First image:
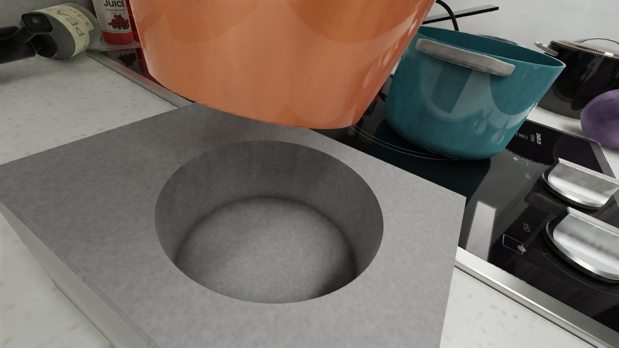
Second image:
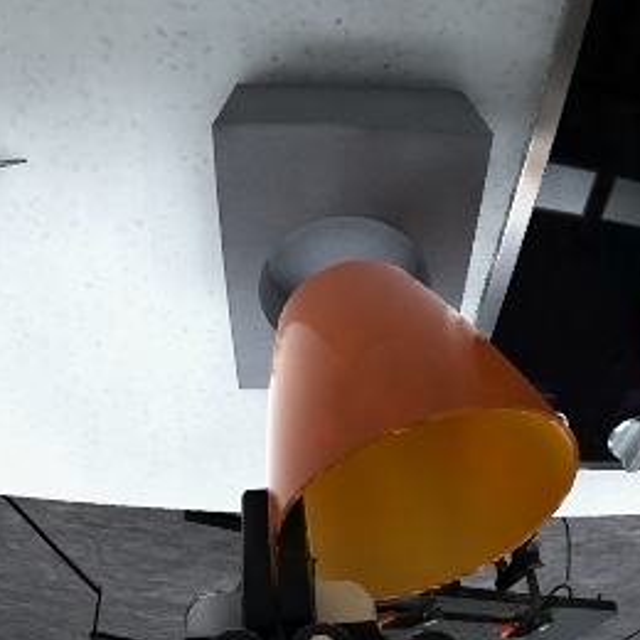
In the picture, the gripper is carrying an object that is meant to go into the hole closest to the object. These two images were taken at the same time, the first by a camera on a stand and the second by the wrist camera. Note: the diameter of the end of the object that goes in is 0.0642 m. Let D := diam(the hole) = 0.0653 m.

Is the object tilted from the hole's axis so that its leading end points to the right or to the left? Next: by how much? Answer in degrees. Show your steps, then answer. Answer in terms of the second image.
Leading end at (352, 323)
50 mm back along its center line: (398, 435)
If it were straight, that would be at (358, 439)
The difference has a component of 40.3 px to the right
At about 3.72 px/mm, that's 40.3 / 3.72 = 10.8 mm
Its back end leans asin(10.8 / 50) = 12° that way, so its leading end points to the left
=> 12° left

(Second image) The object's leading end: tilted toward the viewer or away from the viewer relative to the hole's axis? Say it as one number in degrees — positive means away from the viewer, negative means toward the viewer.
0

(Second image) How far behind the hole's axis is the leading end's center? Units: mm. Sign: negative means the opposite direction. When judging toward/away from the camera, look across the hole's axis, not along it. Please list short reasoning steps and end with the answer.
The second image: leading end at (352, 323), hole at (345, 293)
The first image: leading end at (263, 93), hole at (277, 197)
Let g be the gap along the axis, d the offset away from the second image's camera, and s the offset to the right in the second image
s ≈ 2.1 mm
In the second image it looks 10.1 mm out along the axis: 0.58 g + 0.82 d - 0.01 s = 10.1
In the first image it looks 25.6 mm out along the axis: 0.74 g - 0.32 d + 0.6 s = 25.6
Solving: g = 29.3 mm, d = -8.4 mm
=> -8.4

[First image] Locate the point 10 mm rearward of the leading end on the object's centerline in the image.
(271, 51)

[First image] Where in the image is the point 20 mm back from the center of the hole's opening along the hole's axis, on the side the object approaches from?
(283, 140)

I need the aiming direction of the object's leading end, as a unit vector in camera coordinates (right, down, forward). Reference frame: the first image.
[-0.26, 0.87, 0.42]

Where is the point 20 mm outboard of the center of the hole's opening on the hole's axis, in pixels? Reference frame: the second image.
(346, 326)

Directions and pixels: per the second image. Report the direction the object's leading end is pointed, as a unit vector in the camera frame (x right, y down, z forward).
[-0.29, -0.70, 0.65]

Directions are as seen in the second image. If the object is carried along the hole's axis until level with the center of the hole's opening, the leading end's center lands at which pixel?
(350, 274)

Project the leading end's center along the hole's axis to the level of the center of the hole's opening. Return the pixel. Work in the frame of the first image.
(258, 182)

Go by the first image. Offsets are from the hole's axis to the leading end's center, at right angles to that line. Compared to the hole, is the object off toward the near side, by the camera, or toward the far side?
Toward the far side, 6.1 mm.

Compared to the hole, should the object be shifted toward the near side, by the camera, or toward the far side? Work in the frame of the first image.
Toward the near side, 6.1 mm.
